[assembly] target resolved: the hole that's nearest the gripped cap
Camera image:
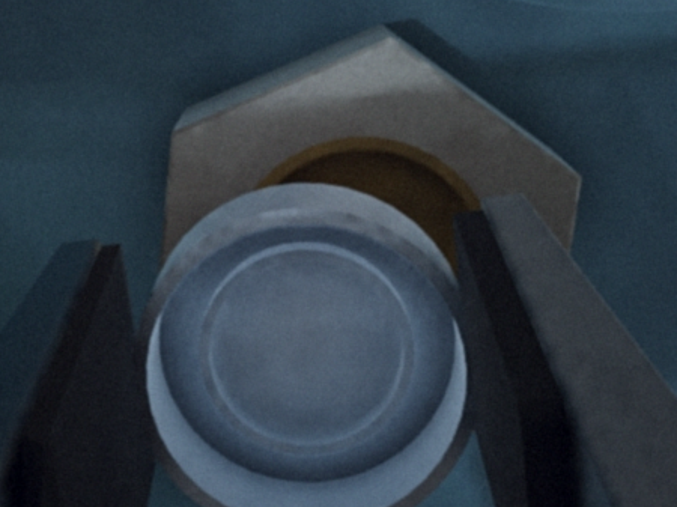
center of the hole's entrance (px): (362, 269)
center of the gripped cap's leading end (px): (306, 337)
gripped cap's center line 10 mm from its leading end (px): (305, 371)
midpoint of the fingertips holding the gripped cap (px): (302, 332)
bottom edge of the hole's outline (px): (360, 387)
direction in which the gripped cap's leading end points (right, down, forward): [0.06, -0.17, 0.98]
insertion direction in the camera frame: [0.04, -0.16, 0.99]
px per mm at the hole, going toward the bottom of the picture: 6.5
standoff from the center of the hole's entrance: 54.1 mm
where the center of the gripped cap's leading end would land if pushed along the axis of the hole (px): (304, 219)
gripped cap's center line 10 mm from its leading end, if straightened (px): (307, 369)

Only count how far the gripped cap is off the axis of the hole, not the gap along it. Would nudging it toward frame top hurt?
Yes

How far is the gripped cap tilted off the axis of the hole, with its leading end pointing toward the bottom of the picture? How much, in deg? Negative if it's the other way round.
-1
